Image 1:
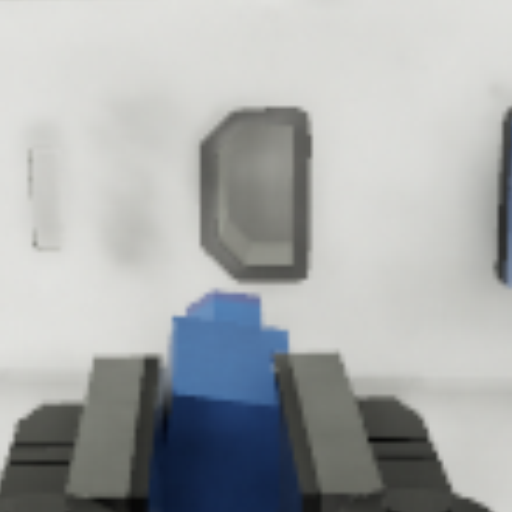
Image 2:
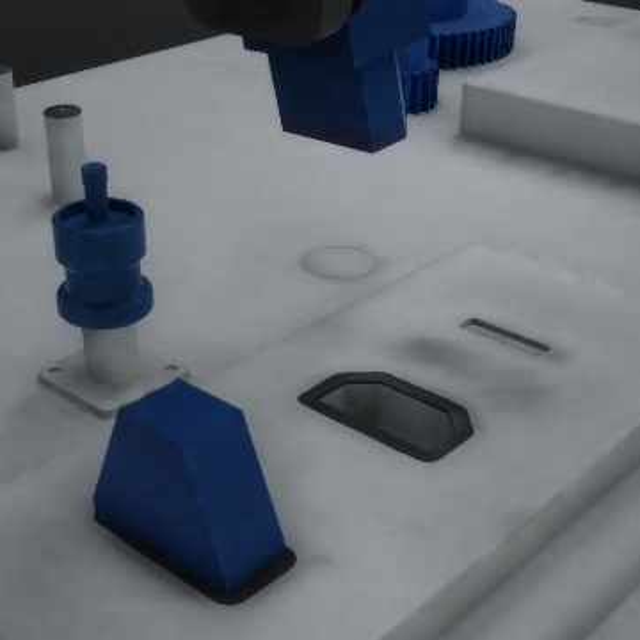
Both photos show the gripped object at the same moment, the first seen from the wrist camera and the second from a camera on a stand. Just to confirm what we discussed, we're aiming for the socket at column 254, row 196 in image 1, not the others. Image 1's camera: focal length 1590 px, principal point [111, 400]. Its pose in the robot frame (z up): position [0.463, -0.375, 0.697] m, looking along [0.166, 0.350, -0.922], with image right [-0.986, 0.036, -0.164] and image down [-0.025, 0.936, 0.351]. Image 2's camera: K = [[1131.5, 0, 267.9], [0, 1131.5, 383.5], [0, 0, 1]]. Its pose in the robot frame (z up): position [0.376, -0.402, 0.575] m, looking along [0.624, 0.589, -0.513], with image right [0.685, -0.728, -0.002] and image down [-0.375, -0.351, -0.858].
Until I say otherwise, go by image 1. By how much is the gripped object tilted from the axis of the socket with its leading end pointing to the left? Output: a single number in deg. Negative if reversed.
10

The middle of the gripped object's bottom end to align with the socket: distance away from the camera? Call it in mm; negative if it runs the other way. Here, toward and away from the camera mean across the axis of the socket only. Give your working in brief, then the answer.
Image 1: leading end at [212, 362], socket at [254, 196]
Image 2: leading end at [349, 132], socket at [391, 409]
Let g be the gap along the axis, d the offset away from image 1's camera, and s the offset to the right in image 1
s ≈ 1.4 mm
In image 1 it looks 18.8 mm out along the axis: 0.24 g + 0.97 d - 0.01 s = 18.8
In image 2 it looks 33.9 mm out along the axis: 0.85 g + 0.43 d - 0.31 s = 33.9
Solving: g = 35.0 mm, d = 10.7 mm
Answer: -10.7

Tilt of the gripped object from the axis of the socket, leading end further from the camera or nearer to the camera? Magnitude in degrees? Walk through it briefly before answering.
Leading end at [212, 362]
20 mm back along its center line: [216, 455]
If it were straight, that would be at [191, 428]
The difference has a component of 19.0 px further from the camera
At about 9.17 px/mm, that's 19.0 / 9.17 = 2.1 mm
Its tail end leans asin(2.1 / 20) = 6° that way, so its leading end points nearer to the camera
Answer: Nearer, 6 deg

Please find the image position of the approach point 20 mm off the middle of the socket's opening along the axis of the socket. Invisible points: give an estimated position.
[241, 236]

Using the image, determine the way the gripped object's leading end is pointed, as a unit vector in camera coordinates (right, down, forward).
[0.03, -0.49, 0.87]

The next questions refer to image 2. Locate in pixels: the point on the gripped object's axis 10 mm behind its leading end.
[336, 52]

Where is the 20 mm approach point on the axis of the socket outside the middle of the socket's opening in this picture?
[400, 273]

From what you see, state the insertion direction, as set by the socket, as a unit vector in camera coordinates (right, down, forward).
[0.00, 0.86, 0.51]

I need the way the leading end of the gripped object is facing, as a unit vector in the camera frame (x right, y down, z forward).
[0.20, 0.85, 0.49]

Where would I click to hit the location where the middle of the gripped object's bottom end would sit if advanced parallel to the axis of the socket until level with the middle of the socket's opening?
[341, 376]

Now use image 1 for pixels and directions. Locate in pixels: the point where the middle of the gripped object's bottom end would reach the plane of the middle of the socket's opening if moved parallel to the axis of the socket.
[240, 274]

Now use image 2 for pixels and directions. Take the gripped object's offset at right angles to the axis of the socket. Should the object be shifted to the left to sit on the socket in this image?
No

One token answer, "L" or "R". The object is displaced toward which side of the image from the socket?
L
